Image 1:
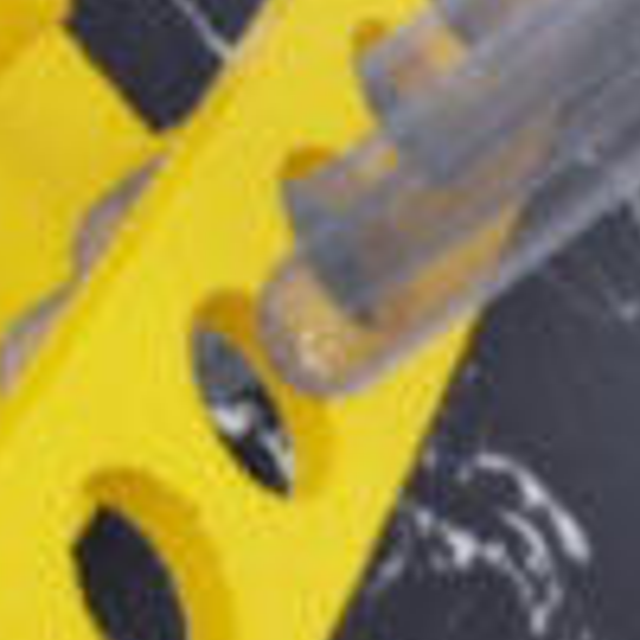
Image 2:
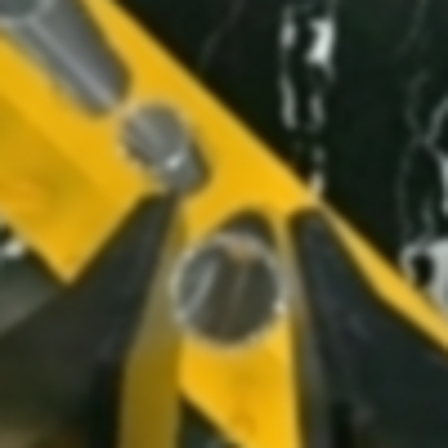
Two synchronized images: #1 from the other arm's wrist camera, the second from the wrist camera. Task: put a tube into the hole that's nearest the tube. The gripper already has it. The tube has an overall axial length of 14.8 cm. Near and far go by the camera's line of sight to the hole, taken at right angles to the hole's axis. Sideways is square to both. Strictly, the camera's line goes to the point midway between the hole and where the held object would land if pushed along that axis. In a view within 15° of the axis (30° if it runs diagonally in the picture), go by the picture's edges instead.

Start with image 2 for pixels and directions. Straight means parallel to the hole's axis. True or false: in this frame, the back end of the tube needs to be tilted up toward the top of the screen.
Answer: True
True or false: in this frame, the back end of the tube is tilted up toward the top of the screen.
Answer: False
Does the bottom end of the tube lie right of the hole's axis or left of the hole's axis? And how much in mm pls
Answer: 3.4 mm left
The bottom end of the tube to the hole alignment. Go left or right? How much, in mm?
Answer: 3.4 mm right
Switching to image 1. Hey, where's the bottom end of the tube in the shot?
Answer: (278, 357)
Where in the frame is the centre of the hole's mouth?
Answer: (265, 393)
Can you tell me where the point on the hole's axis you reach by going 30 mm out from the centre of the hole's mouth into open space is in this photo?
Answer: (477, 250)
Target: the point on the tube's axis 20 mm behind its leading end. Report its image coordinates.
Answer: (408, 256)
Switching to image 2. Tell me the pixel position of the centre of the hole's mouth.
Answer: (260, 240)
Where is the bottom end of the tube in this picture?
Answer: (248, 236)
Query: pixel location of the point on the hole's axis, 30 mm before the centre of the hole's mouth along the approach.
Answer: (261, 240)
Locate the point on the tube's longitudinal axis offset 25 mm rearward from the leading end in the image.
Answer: (246, 240)
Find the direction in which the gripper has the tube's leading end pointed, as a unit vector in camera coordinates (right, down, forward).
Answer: [-0.02, -0.03, 1.00]
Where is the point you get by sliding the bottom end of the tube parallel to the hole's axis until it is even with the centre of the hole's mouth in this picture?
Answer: (248, 236)
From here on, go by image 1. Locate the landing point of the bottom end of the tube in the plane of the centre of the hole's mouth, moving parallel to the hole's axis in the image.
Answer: (267, 364)
